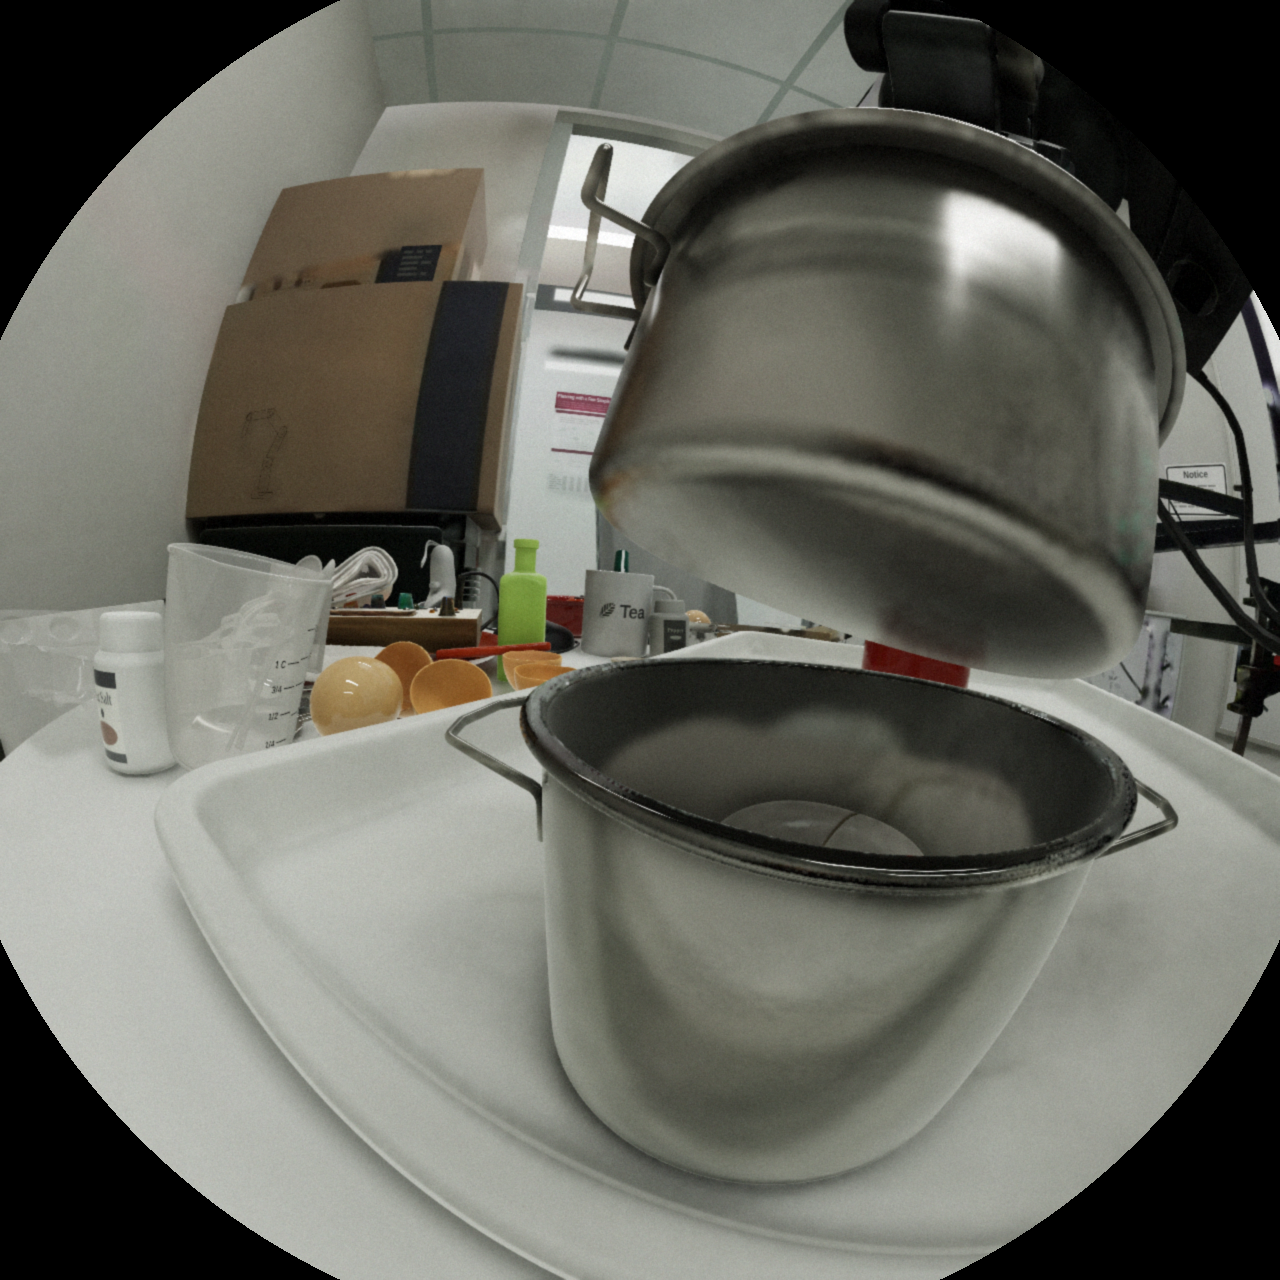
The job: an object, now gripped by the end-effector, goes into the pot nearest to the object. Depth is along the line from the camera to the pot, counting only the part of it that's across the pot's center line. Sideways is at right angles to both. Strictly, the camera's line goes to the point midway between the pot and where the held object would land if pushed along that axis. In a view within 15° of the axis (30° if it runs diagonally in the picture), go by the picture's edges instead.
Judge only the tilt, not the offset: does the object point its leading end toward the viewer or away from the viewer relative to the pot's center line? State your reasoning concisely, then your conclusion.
If it were straight, the object would be seen about 89° from end-on
It's seen about 101° from end-on
Its rear end leans 101 - 89 = 12° away from the viewer, so its leading end points toward the viewer
=> Toward
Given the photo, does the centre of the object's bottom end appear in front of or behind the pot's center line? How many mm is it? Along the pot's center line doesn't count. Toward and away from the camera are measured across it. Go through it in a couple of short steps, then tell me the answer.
Leading end at (851, 602), pot at (837, 708)
Gap along the axis ≈ 17.0 mm
Pushed straight in, it lands at (838, 711)
Its miss has a component of 2.3 px toward the viewer
Scale that way ≈ 1.42 px/mm
Offset = 2.3 / 1.42 = 1.6 mm
=> 1.6 mm in front
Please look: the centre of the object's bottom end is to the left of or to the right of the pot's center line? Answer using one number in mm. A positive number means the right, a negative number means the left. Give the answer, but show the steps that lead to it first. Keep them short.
Leading end at (851, 602), pot at (837, 708)
Gap along the axis ≈ 17.0 mm
Pushed straight in, it lands at (838, 711)
Its miss has a component of 0.9 px to the right
Scale that way ≈ 6.18 px/mm
Offset = 0.9 / 6.18 = 0.1 mm
=> 0.1
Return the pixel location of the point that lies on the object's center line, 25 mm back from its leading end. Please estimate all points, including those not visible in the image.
(886, 458)
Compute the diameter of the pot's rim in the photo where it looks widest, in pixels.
576
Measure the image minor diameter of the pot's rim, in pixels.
171
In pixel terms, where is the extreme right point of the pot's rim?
(1087, 738)
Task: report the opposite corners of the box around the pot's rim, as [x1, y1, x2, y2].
[546, 659, 1115, 851]
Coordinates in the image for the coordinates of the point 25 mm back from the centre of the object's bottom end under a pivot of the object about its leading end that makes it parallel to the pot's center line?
(857, 442)
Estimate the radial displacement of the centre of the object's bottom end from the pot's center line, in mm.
1.6
